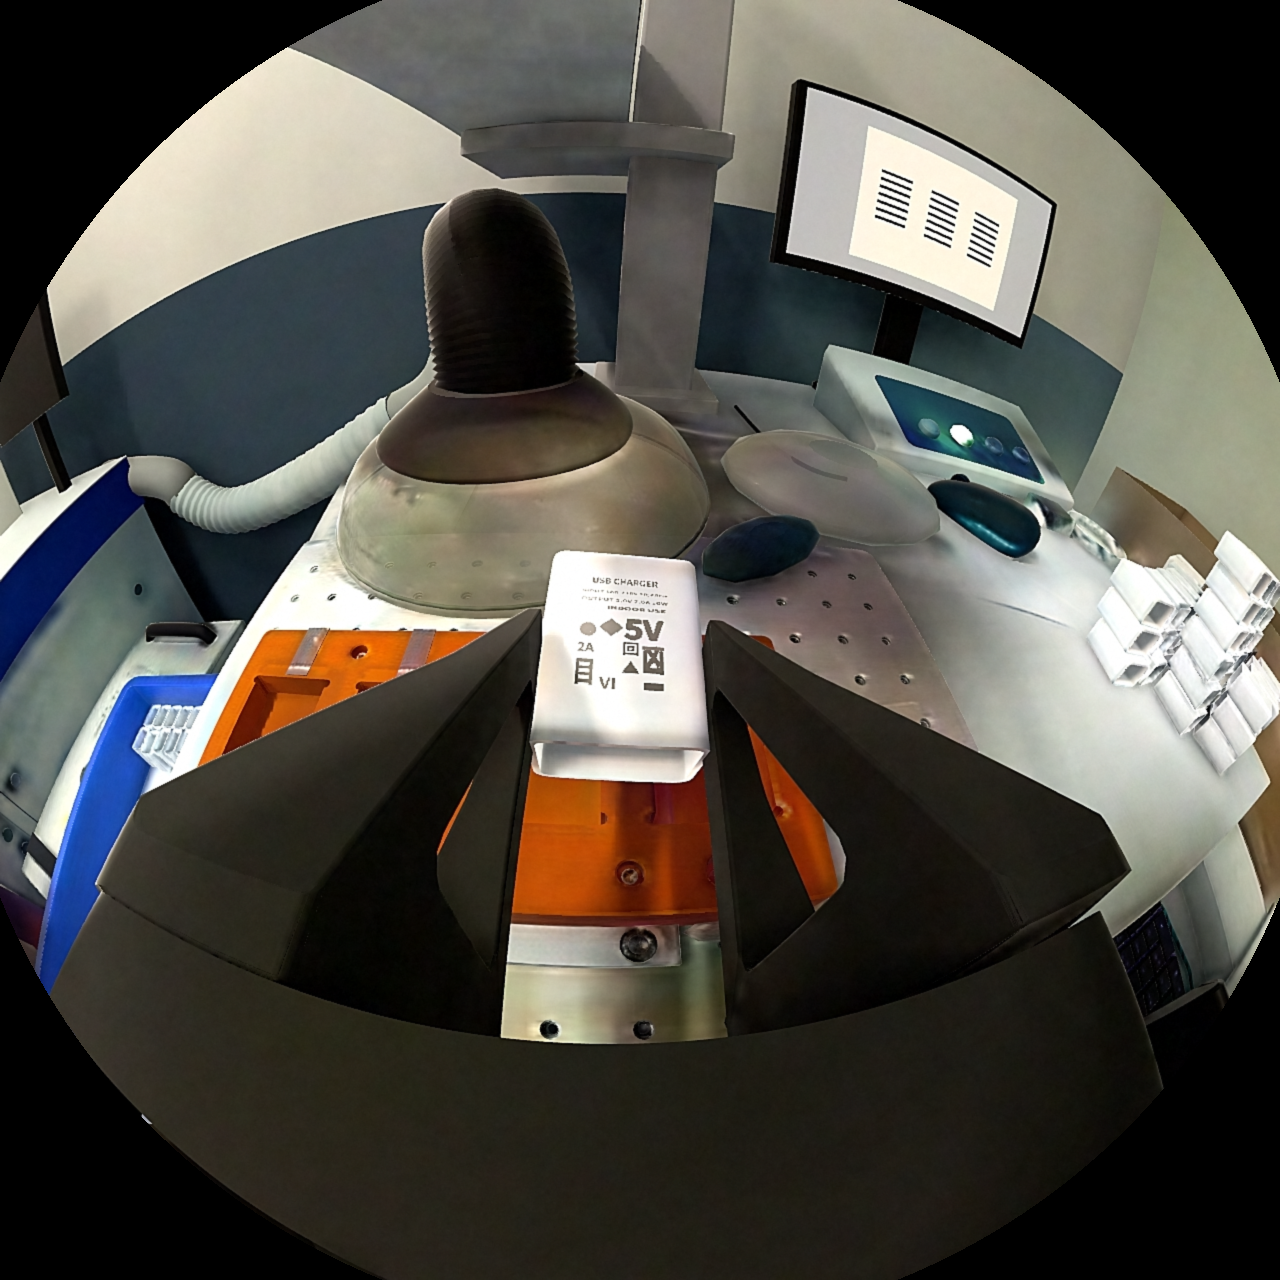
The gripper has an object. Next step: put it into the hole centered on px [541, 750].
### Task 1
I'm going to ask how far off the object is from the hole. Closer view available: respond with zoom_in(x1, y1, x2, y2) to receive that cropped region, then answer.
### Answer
zoom_in(340, 470, 890, 1020)
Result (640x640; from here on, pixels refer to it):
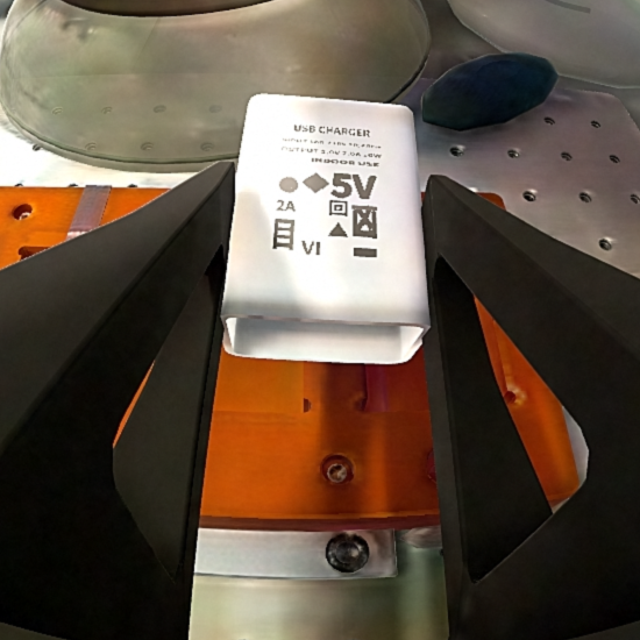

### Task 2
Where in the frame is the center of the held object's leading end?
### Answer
[320, 253]

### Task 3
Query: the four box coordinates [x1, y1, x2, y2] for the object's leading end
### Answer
[230, 158, 402, 364]

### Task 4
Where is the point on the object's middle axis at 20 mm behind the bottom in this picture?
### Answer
[328, 202]

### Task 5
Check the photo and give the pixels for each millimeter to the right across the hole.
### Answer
3.9

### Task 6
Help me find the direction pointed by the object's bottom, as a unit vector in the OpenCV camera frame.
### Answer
[-0.12, 0.53, 0.84]

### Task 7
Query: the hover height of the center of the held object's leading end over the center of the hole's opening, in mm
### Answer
32.4 mm

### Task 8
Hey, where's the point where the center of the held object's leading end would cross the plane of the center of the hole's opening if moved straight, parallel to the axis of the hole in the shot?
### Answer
[316, 332]

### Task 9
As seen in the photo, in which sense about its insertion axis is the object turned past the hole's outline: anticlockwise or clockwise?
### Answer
clockwise

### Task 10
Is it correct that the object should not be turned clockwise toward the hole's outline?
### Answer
Yes

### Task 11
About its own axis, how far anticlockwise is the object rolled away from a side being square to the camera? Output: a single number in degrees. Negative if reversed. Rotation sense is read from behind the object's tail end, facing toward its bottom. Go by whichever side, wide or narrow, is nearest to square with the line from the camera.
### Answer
7

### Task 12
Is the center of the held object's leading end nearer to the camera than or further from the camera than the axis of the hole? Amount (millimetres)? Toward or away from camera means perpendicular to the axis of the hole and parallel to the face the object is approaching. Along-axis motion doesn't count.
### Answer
nearer, 3.7 mm

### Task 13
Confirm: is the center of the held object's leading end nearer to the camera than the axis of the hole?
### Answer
yes

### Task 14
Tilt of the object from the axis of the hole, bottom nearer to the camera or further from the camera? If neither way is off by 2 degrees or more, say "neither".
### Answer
further

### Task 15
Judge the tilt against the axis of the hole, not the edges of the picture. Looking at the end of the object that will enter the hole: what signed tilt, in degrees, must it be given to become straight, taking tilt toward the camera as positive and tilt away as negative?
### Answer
12°

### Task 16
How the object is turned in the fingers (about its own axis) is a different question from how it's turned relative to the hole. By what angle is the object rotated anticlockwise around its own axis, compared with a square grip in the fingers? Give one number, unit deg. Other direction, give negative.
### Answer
0

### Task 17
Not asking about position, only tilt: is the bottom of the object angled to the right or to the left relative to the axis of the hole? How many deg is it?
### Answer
left, 1 degree

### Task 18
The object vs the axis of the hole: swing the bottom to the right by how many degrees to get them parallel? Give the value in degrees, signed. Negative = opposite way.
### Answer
1
